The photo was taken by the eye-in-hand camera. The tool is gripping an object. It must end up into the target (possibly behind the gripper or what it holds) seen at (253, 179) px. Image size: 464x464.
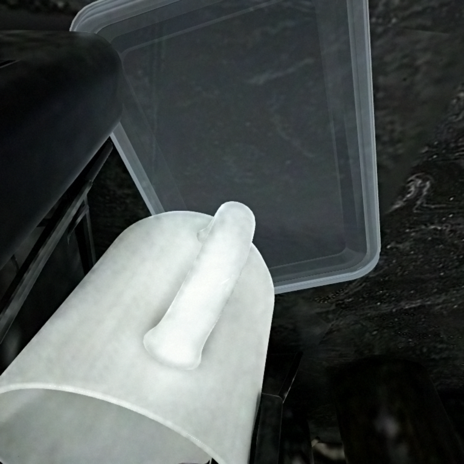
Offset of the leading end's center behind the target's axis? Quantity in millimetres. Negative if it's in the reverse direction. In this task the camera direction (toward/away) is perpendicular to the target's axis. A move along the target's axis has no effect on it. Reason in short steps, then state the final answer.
Leading end at (196, 272), target at (253, 179)
Gap along the axis ≈ 75.8 mm
Pushed straight in, it lands at (205, 185)
Its miss has a component of 7.0 px away from the viewer
Scale that way ≈ 1.37 px/mm
Offset = 7.0 / 1.37 = 5.1 mm
Final answer: +5.1
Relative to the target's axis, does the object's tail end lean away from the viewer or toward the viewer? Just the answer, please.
toward
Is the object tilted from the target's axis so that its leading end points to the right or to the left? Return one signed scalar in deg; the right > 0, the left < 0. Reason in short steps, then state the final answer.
Leading end at (196, 272)
50 mm back along its center line: (158, 359)
If it were straight, that would be at (185, 369)
The difference has a component of 26.5 px to the left
At about 2.73 px/mm, that's 26.5 / 2.73 = 9.7 mm
Its tail end leans asin(9.7 / 50) = 11° that way, so its leading end points to the right
Final answer: +11
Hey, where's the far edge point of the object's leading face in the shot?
(197, 322)
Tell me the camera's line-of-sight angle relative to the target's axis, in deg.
32
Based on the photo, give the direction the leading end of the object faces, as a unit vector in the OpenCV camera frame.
[0.20, -0.55, 0.81]
